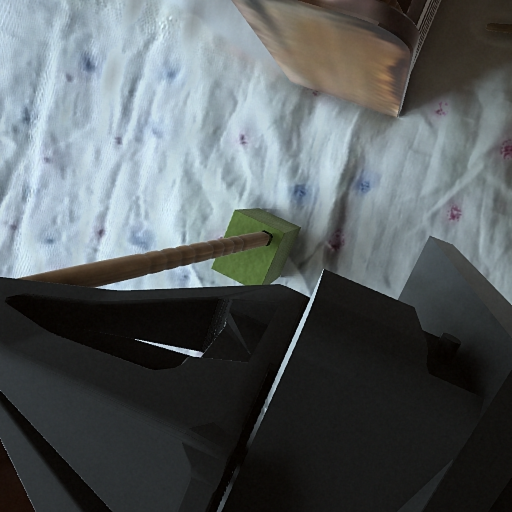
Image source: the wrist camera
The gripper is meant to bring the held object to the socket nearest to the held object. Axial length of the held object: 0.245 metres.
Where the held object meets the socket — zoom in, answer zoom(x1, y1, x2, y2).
zoom(210, 190, 310, 290)
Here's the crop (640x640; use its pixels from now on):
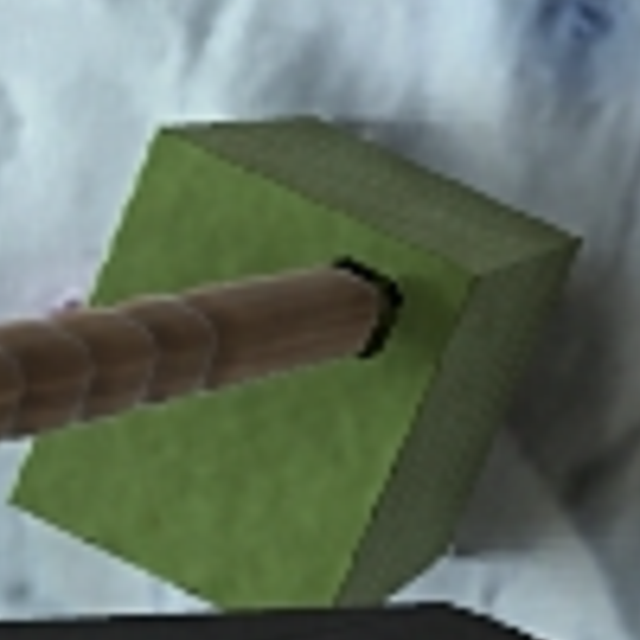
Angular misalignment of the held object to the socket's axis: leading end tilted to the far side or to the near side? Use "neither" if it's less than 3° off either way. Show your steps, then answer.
If it were straight, the held object would be seen about 16° from end-on
It's seen about 27° from end-on
Its tail end leans 27 - 16 = 11° to the far side, so its leading end points to the near side
So: Near side
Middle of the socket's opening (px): [353, 308]
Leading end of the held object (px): [342, 310]
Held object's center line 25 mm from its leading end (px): [199, 341]
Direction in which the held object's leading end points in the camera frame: [0.46, -0.13, 0.88]
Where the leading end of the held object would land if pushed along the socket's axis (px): [352, 307]
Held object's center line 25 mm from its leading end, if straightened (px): [259, 336]
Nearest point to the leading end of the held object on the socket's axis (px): [343, 311]
